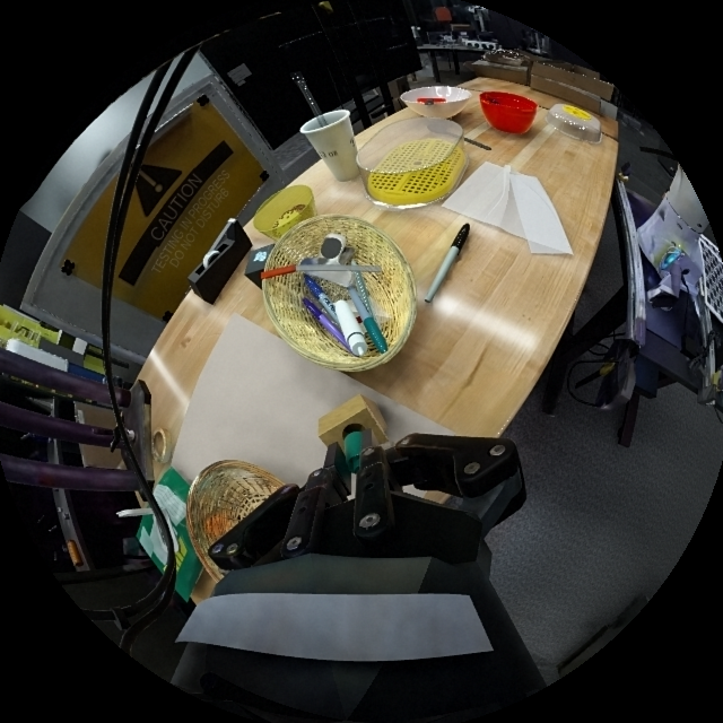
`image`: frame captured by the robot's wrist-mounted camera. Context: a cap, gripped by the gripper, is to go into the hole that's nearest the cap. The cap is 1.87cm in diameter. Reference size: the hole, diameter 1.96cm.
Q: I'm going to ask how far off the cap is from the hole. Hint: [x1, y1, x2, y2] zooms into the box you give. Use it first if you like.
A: [280, 400, 400, 520]
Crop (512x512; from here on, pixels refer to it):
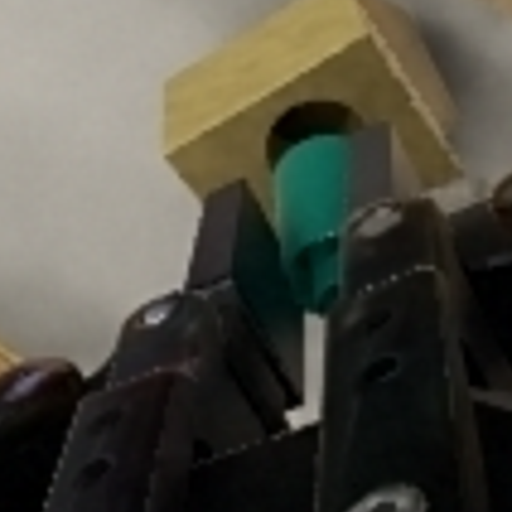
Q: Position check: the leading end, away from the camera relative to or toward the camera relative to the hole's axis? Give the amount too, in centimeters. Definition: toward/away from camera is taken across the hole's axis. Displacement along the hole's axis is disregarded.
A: 0.0 cm
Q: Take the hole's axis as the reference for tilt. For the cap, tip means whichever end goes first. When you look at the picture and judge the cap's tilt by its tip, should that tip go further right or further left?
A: The tip should go further left.
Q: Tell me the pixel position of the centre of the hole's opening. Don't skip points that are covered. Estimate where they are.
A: (318, 147)
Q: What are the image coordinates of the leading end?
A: (327, 182)
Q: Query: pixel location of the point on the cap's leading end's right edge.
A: (380, 170)
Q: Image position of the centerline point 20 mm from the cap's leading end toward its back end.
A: (335, 242)
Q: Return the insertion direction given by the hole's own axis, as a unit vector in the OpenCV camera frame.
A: [-0.14, -0.18, 0.97]
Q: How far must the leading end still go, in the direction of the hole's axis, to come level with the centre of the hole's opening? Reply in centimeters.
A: 1.3 cm
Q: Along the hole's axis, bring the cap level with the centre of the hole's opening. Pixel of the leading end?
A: (318, 149)
